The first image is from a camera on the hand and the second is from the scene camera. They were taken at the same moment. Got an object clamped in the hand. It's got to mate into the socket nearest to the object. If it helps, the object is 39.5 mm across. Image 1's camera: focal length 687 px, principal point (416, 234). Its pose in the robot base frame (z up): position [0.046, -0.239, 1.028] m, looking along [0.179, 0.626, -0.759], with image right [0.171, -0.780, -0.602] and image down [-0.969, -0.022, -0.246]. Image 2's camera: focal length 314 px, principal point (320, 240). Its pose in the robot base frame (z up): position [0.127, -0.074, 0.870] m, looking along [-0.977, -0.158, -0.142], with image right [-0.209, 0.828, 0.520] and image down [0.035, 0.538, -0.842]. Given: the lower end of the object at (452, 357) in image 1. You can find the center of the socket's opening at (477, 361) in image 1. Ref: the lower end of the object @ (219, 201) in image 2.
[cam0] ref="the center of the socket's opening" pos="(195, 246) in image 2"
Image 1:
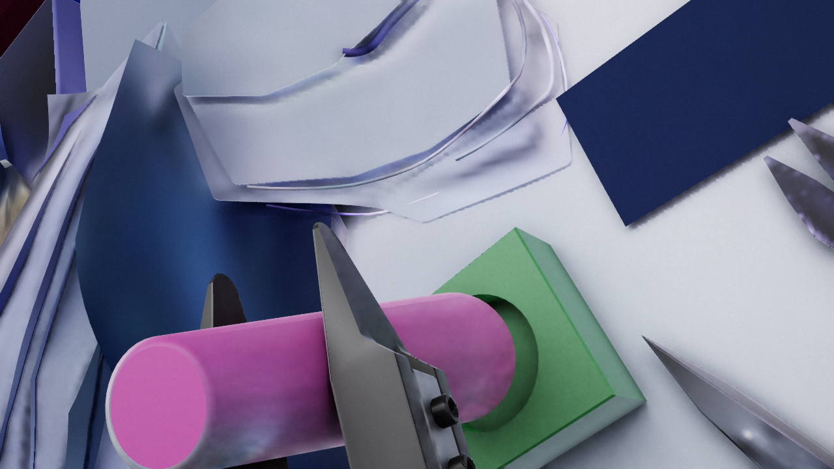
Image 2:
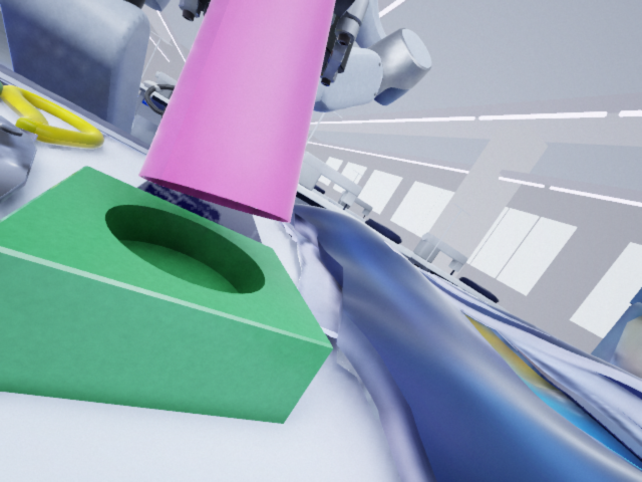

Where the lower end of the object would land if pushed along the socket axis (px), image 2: (195, 246)
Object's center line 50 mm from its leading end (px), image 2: (270, 28)
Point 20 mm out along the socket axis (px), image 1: (441, 354)
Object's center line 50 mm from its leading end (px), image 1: (386, 368)
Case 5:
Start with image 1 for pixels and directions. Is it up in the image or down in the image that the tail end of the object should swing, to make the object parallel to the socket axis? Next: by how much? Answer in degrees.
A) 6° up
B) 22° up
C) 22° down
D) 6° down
A
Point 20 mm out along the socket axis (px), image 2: (229, 183)
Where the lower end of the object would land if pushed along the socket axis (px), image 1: (477, 362)
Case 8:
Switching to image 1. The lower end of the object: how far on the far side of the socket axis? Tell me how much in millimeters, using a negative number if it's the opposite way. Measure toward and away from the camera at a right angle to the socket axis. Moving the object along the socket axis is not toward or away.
0.0
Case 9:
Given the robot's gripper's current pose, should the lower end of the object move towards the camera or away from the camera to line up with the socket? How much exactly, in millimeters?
0.0 mm
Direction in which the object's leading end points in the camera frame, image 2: [-0.27, 0.96, -0.03]
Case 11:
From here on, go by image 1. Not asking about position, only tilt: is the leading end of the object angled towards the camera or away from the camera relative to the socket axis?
Away
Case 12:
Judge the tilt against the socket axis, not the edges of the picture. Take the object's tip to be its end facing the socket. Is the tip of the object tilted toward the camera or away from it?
away
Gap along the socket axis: 14.3 mm
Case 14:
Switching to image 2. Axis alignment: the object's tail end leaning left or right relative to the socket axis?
Left
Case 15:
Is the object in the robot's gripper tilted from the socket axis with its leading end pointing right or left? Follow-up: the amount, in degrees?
Right, 12°
